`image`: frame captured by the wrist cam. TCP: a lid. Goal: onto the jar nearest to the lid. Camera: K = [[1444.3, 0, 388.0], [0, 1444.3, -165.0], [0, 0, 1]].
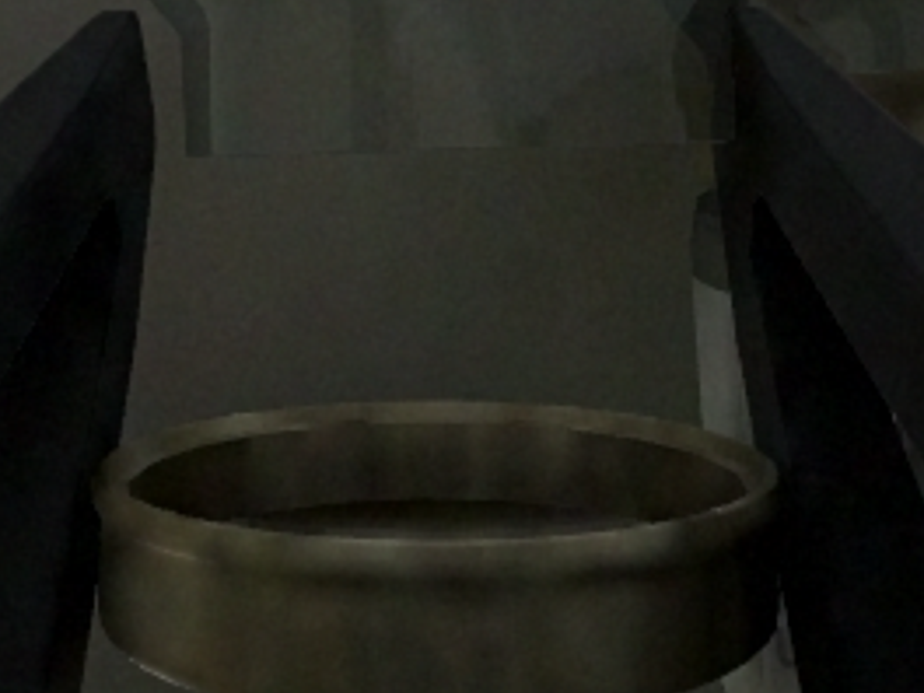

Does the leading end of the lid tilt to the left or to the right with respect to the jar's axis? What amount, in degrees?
1° right
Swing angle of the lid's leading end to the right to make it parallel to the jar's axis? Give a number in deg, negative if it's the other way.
-1
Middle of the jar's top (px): x=458, y=150
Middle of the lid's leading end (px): x=434, y=455
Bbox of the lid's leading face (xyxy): [93, 399, 782, 544]
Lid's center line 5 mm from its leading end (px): x=435, y=531
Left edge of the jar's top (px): x=186, y=157
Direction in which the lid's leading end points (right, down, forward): [0.00, -0.98, 0.21]
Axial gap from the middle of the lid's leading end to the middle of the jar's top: 21.2 mm
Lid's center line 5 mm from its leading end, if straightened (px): x=437, y=531
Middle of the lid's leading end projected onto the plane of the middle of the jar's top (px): x=425, y=151
